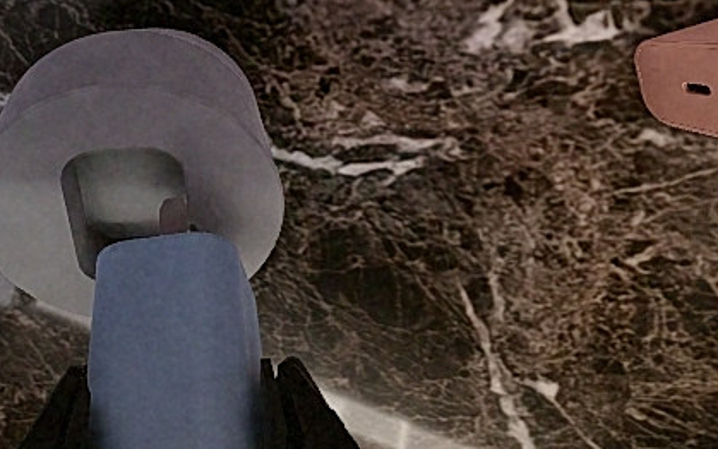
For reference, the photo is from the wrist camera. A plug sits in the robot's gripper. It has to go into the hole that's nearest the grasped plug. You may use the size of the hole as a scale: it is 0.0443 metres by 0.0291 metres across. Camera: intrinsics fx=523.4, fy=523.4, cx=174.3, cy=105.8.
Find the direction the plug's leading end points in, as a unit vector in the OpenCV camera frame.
[-0.01, -0.76, 0.66]
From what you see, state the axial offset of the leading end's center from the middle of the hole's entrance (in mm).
6.0 mm
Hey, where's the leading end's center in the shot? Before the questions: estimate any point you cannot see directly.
(180, 212)
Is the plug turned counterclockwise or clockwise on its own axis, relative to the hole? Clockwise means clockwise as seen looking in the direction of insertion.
counterclockwise
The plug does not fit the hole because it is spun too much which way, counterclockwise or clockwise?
counterclockwise
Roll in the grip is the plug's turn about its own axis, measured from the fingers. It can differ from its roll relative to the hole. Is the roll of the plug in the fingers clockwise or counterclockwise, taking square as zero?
counterclockwise
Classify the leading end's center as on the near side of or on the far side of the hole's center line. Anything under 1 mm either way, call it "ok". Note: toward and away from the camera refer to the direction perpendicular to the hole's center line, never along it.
near side
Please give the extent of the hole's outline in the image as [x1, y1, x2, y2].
[60, 147, 189, 284]
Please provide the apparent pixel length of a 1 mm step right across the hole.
4.1
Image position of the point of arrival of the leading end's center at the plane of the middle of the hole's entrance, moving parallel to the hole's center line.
(179, 195)
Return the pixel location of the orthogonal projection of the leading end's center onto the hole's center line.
(127, 240)
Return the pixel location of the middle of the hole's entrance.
(128, 222)
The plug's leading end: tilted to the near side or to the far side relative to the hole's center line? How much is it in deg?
near side, 18°
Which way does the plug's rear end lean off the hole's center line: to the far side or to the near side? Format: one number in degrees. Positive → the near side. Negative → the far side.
-18
